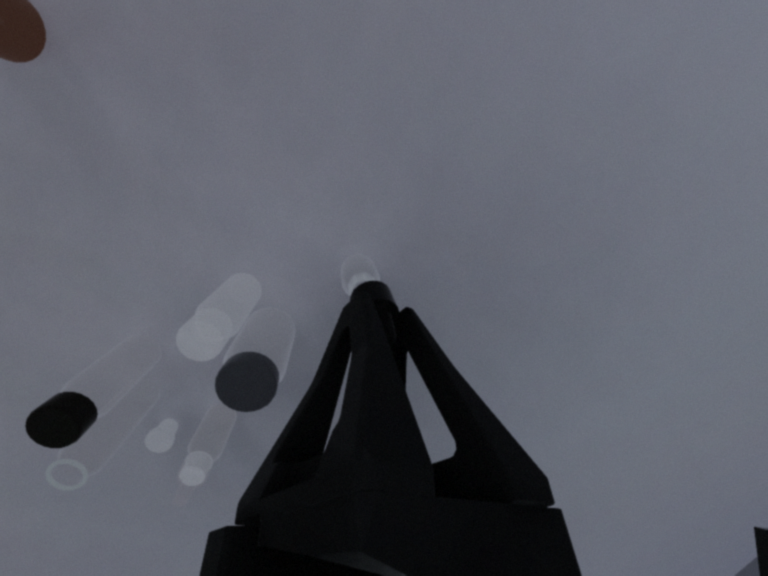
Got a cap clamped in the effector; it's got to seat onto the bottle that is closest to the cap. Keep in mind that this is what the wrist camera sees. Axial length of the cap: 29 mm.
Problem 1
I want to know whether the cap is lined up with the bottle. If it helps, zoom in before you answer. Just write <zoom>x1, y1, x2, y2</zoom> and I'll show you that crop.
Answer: <zoom>310, 260, 410, 360</zoom>
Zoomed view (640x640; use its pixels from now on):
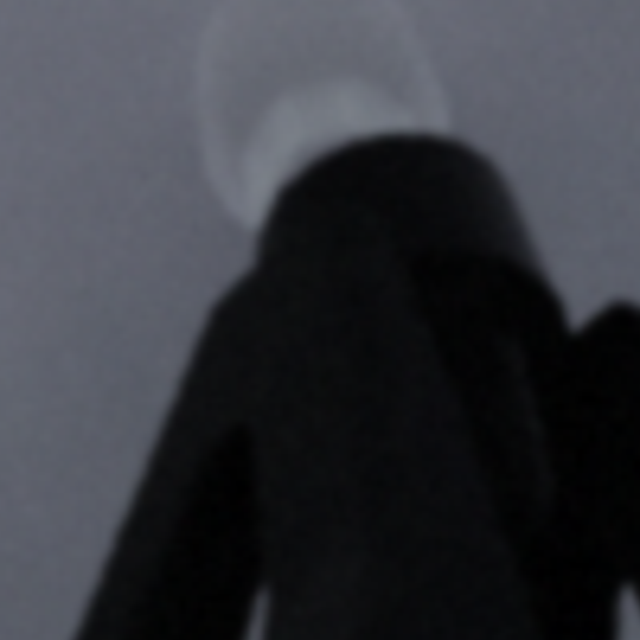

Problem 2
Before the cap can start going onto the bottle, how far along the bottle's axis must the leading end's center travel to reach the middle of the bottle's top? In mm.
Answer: 11.4 mm

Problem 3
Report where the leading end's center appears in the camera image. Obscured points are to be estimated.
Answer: (388, 242)

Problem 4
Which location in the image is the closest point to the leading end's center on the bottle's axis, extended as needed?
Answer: (357, 255)

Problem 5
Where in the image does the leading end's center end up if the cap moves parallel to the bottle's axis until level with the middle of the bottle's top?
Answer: (373, 194)

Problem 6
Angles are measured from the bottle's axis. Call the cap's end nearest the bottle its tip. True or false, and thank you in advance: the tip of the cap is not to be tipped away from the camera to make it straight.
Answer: False

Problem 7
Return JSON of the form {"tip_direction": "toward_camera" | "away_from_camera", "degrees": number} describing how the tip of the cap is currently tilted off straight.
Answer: {"tip_direction": "toward_camera", "degrees": 20}

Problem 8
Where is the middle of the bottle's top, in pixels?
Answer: (344, 206)

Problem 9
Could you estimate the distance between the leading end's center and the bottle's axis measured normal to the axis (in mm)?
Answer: 2.3
